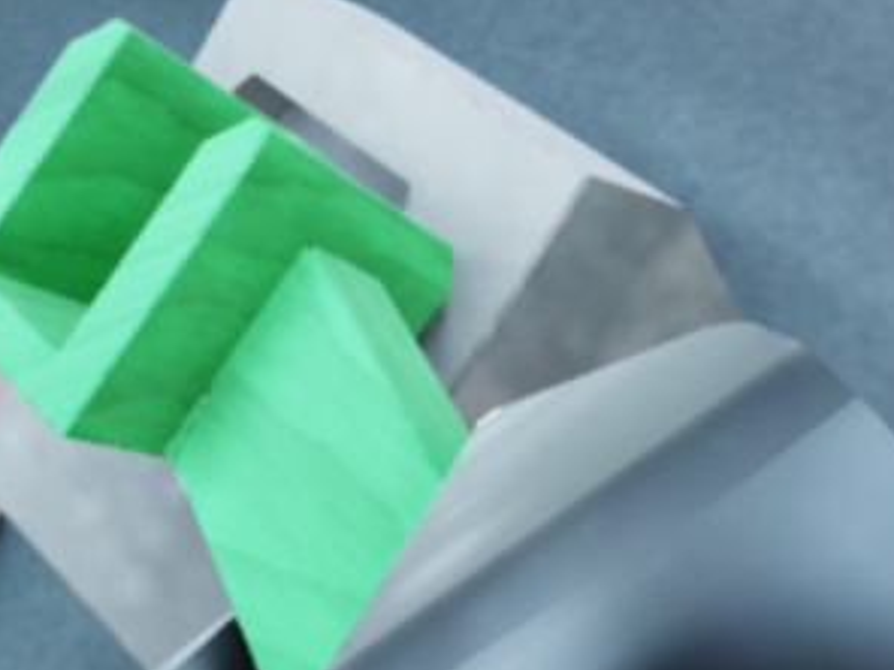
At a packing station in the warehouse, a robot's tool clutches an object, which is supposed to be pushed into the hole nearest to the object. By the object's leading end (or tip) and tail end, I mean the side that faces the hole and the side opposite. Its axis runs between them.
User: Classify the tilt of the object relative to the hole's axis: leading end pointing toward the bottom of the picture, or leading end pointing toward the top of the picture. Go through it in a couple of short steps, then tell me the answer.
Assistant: Leading end at (314, 312)
30 mm back along its center line: (149, 240)
If it were straight, that would be at (134, 302)
The difference has a component of 63.6 px toward the top of the picture
At about 11.61 px/mm, that's 63.6 / 11.61 = 5.5 mm
Its tail end leans asin(5.5 / 30) = 11° that way, so its leading end points toward the bottom of the picture
Answer: Down

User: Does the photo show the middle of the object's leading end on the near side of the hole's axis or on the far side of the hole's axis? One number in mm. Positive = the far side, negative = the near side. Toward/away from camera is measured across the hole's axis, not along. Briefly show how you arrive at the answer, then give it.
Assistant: Leading end at (314, 312), hole at (254, 252)
Gap along the axis ≈ 4.7 mm
Pushed straight in, it lands at (336, 314)
Its miss has a component of 87.8 px to the near side
Scale that way ≈ 7.62 px/mm
Offset = 87.8 / 7.62 = 11.5 mm
Answer: -11.5

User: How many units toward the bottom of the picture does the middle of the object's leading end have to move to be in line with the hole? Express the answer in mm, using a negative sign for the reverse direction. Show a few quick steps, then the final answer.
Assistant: Leading end at (314, 312), hole at (254, 252)
Gap along the axis ≈ 4.7 mm
Pushed straight in, it lands at (336, 314)
Its miss has a component of 53.4 px toward the bottom of the picture
Scale that way ≈ 9.02 px/mm
Offset = 53.4 / 9.02 = 5.9 mm
Answer: -5.9

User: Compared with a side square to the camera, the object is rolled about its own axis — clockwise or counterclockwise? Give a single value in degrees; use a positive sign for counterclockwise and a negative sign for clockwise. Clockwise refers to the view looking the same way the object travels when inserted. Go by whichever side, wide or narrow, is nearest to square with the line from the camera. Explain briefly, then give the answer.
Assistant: Across its leading end, its midline runs from (238, 422) to (390, 203)
Square to the camera, that would run from (259, 437) to (367, 191)
So it's rolled about 13° clockwise
Answer: -13

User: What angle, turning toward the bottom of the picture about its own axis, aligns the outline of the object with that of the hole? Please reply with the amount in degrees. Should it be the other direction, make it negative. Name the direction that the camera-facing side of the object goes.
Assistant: 1

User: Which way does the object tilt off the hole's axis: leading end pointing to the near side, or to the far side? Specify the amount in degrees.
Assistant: Far side, 1°

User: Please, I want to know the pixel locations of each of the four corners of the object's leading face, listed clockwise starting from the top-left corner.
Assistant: (315, 151), (471, 260), (312, 490), (171, 360)

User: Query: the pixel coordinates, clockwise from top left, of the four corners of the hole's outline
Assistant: (242, 64), (424, 193), (266, 452), (106, 304)

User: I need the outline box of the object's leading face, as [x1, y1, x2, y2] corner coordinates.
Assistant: [171, 151, 471, 490]
